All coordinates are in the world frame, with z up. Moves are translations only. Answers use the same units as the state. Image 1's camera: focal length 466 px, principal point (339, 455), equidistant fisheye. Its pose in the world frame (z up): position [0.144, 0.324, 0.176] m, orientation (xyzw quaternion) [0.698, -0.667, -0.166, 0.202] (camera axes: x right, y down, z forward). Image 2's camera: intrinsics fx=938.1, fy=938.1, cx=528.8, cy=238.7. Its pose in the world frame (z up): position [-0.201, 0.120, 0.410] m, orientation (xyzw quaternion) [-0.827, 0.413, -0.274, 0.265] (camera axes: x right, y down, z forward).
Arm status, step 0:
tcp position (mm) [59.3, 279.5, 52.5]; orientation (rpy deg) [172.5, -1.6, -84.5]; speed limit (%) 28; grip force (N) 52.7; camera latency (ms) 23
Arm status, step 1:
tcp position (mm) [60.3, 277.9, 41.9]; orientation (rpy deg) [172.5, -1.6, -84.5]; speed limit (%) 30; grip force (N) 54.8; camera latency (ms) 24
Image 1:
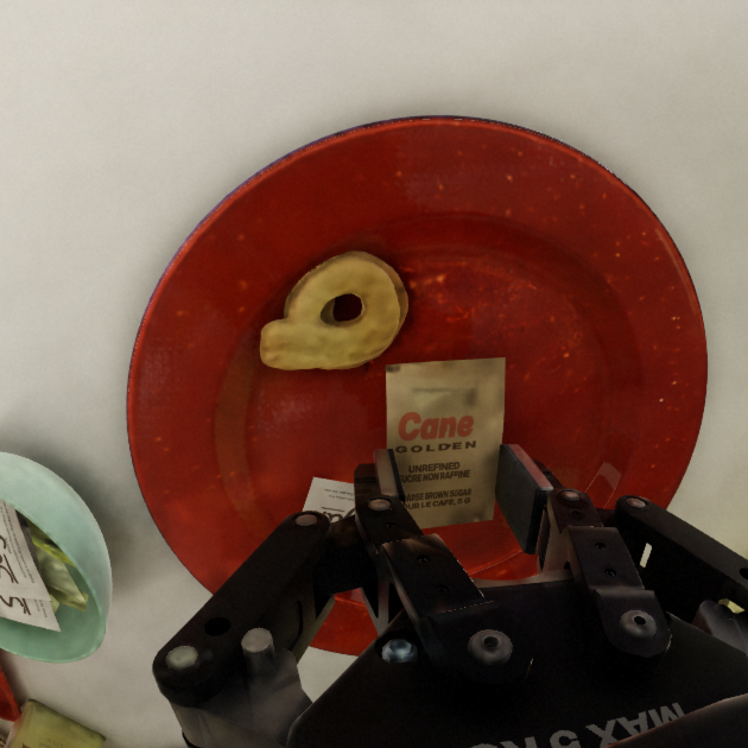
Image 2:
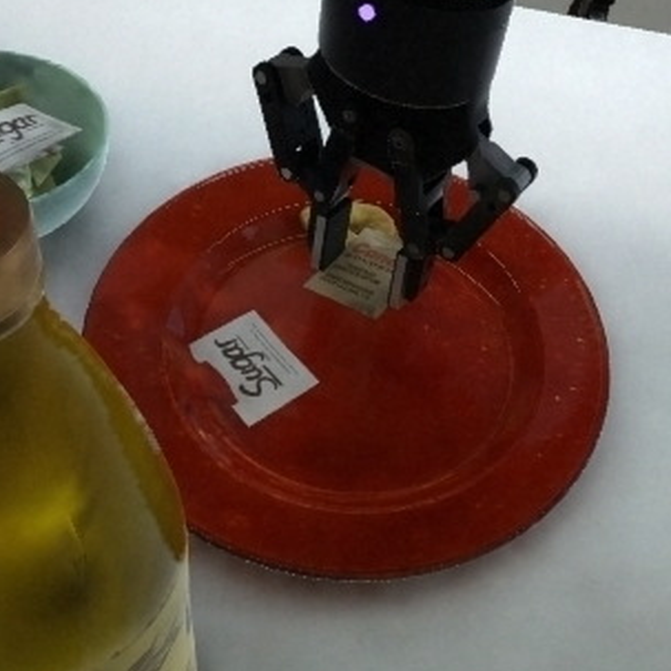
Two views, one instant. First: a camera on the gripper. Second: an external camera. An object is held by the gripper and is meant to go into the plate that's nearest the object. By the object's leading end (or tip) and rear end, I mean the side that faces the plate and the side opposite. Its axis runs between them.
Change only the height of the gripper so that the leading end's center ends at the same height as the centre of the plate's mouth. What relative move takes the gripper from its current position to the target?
[0.0, 0.0, -20.1]
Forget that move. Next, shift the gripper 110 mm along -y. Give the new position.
[60.3, 167.9, 41.9]
